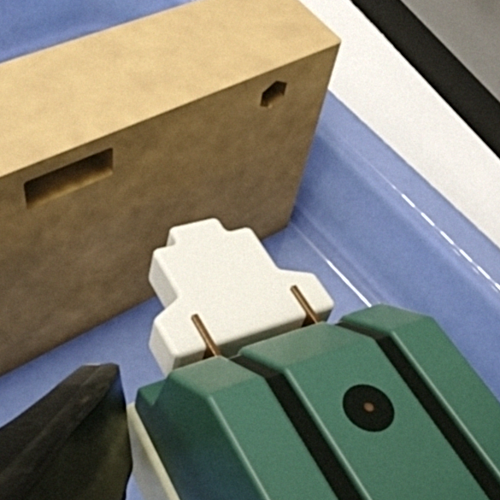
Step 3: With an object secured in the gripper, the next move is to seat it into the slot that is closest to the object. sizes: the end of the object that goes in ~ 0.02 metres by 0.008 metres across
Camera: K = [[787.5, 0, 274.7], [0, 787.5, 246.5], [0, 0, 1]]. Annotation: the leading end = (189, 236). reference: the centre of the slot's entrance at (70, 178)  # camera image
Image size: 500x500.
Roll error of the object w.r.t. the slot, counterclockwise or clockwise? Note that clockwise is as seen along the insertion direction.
Clockwise

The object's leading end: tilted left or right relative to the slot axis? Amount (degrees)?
6.4 degrees right

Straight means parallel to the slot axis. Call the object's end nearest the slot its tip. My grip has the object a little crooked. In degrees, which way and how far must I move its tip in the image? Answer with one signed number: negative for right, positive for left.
6.4°

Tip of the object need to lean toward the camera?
Yes

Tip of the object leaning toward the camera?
No

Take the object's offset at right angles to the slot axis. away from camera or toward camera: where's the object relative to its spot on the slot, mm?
toward camera, 12 mm

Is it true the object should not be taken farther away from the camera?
No

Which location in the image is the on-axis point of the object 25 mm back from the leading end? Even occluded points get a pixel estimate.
(253, 338)

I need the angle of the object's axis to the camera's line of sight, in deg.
55.1

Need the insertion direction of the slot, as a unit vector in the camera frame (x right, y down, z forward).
[-0.61, -0.69, 0.39]

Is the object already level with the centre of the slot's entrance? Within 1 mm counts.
No

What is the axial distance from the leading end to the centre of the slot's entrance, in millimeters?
35

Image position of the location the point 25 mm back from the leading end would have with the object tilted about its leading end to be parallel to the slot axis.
(270, 334)

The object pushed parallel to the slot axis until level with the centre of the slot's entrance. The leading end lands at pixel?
(92, 117)
